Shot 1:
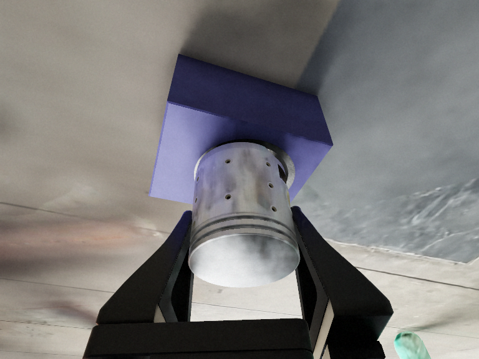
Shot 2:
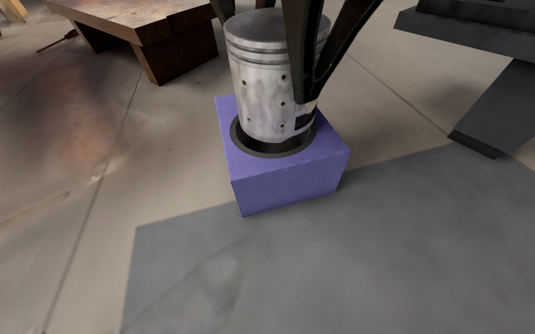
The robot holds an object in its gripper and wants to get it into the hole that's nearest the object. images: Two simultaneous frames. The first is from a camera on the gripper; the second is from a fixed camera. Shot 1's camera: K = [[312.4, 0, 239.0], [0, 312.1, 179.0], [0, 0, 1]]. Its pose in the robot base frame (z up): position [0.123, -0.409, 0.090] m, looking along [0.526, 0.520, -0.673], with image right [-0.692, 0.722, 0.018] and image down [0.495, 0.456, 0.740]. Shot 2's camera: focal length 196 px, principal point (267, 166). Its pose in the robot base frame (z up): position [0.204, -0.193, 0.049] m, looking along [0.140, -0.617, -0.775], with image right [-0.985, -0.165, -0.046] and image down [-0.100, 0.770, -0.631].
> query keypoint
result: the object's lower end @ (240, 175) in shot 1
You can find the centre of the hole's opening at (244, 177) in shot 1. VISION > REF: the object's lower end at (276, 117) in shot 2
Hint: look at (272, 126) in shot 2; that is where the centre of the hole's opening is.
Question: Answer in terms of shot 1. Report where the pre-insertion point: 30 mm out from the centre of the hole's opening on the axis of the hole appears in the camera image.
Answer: (246, 216)
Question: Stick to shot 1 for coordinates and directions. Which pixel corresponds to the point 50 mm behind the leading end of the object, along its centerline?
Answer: (243, 248)
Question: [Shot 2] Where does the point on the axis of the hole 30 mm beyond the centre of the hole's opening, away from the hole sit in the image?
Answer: (271, 87)
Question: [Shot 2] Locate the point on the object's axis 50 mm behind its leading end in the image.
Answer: (276, 40)
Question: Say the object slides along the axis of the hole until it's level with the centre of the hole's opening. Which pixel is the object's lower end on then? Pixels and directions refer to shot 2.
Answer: (276, 121)
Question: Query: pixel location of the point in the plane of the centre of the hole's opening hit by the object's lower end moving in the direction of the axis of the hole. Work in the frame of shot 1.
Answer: (240, 171)
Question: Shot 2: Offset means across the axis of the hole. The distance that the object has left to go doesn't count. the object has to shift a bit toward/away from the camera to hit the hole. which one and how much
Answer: toward, 5 mm
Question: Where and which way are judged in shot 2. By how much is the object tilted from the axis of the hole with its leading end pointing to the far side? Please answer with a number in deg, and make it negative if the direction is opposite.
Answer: 0
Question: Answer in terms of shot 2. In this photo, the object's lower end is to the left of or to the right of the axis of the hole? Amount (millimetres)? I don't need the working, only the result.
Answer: right, 3 mm
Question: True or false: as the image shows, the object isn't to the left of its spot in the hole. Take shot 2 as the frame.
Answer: True
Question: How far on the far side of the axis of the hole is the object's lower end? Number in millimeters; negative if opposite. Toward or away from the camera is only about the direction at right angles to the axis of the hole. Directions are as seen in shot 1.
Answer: -6
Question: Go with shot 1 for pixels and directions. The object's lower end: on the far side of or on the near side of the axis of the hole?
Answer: near side
